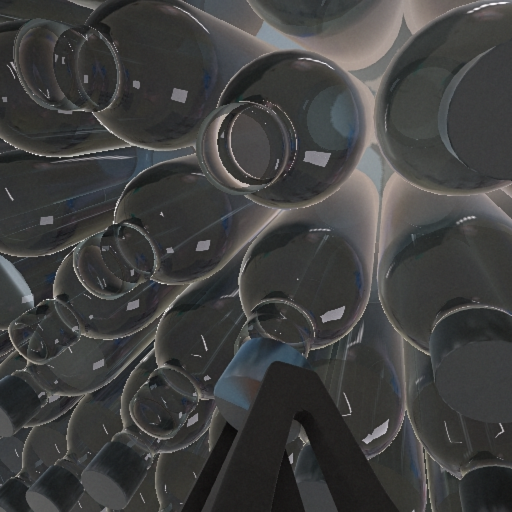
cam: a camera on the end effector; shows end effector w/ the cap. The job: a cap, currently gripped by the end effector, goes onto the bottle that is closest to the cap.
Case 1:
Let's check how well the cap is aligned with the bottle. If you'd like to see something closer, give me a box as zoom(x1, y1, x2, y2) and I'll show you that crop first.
zoom(200, 280, 360, 440)
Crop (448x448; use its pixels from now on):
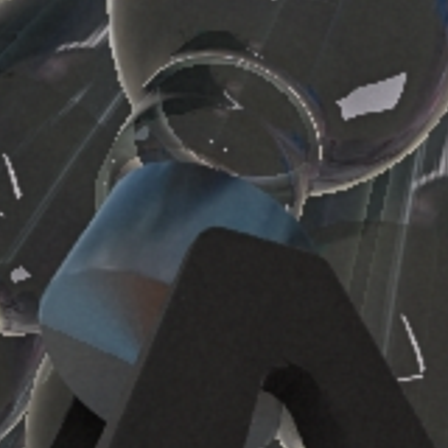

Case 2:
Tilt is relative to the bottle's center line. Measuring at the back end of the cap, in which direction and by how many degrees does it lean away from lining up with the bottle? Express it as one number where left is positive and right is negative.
+3°

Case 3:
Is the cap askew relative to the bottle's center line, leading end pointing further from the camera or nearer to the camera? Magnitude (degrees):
Nearer, 8°

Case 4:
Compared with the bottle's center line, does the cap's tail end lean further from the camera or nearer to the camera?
Further

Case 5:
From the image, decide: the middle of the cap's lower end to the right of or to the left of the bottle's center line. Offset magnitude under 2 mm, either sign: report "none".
Right
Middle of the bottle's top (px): (187, 218)
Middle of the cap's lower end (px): (212, 255)
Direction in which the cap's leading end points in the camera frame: [0.41, -0.47, 0.78]
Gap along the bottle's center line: 3.9 mm
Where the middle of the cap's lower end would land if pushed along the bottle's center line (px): (221, 234)
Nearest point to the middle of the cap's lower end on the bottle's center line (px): (177, 239)
